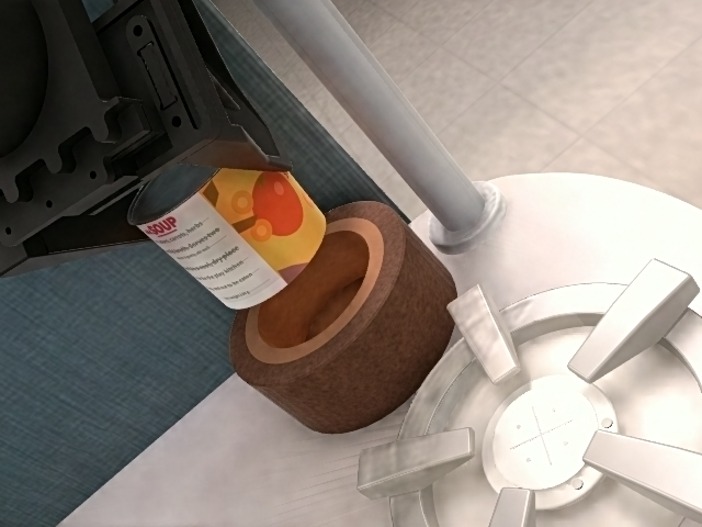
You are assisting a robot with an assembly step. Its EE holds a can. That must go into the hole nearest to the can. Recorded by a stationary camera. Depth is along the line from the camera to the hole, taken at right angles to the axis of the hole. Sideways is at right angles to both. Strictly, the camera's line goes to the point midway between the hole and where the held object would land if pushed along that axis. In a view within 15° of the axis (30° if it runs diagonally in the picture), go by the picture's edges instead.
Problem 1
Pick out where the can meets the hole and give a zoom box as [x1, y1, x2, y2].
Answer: [130, 80, 480, 430]
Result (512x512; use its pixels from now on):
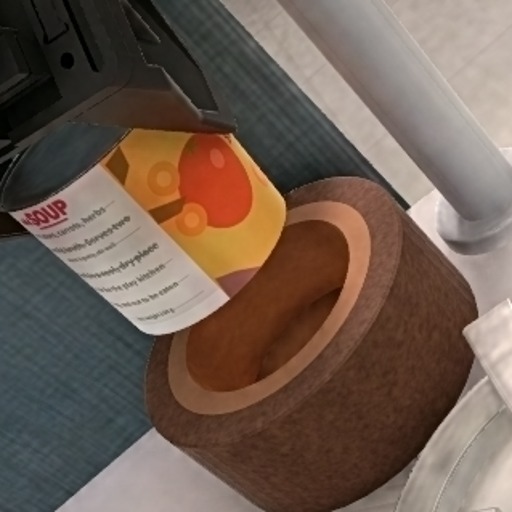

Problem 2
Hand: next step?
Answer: Swing the can's tail end 4° toward the bottom of the picture, pivoting on its leading end. Move the can 2.7 mm nearer to the camera. Then slide it straight in.

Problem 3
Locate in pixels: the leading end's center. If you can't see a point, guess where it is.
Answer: (207, 258)

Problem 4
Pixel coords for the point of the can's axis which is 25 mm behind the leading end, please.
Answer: (153, 202)

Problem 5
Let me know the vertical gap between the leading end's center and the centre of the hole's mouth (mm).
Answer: 23.7

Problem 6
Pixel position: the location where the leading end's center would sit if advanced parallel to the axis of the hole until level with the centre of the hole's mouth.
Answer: (257, 303)

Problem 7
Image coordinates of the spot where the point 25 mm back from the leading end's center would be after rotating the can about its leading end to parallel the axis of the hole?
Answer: (150, 206)
